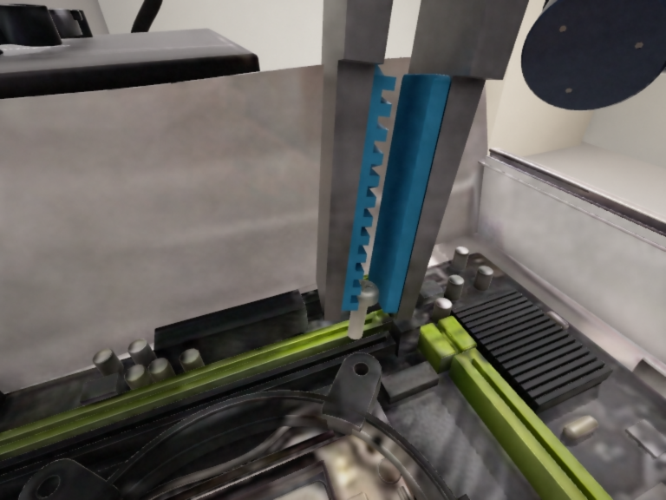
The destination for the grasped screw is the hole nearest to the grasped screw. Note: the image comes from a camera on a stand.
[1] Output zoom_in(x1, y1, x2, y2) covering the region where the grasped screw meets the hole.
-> zoom_in(270, 250, 420, 400)
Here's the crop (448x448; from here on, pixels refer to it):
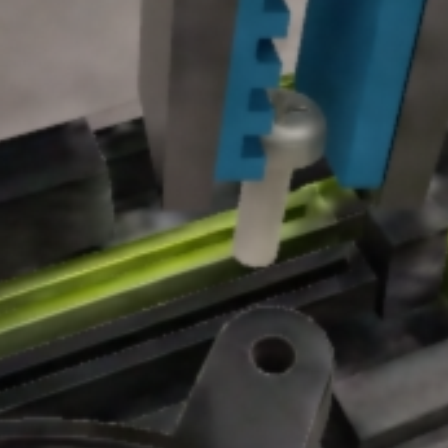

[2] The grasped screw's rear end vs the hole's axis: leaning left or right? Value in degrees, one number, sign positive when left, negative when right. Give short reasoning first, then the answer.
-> Leading end at x=253, y=255
10 mm back along its center line: x=269, y=161
If it were straight, that would be at x=254, y=174
The difference has a component of 14.8 px right
At about 12.3 px/mm, that's 14.8 / 12.3 = 1.2 mm
Its rear end leans asin(1.2 / 10) = 7° that way, so its leading end points left
=> -7

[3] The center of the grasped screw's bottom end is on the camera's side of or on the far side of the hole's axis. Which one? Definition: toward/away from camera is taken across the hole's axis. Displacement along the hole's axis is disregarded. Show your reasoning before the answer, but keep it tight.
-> Leading end at x=253, y=255, hole at x=273, y=354
Gap along the axis ≈ 17.2 mm
Pushed straight in, it lands at x=251, y=371
Its miss has a component of 17.4 px towards the camera
Scale that way ≈ 9.05 px/mm
Offset = 17.4 / 9.05 = 1.9 mm
=> Camera's side

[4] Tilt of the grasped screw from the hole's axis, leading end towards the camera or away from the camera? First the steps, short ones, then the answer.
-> Leading end at x=253, y=255
10 mm back along its center line: x=269, y=161
If it were straight, that would be at x=254, y=174
The difference has a component of 15.8 px away from the camera
At about 8.94 px/mm, that's 15.8 / 8.94 = 1.8 mm
Its rear end leans asin(1.8 / 10) = 10° that way, so its leading end points towards the camera
=> Towards
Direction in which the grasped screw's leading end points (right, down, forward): [-0.11, 0.89, 0.45]
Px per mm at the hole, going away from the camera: 8.9
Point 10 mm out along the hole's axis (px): x=275, y=290
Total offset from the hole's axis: 2.8 mm
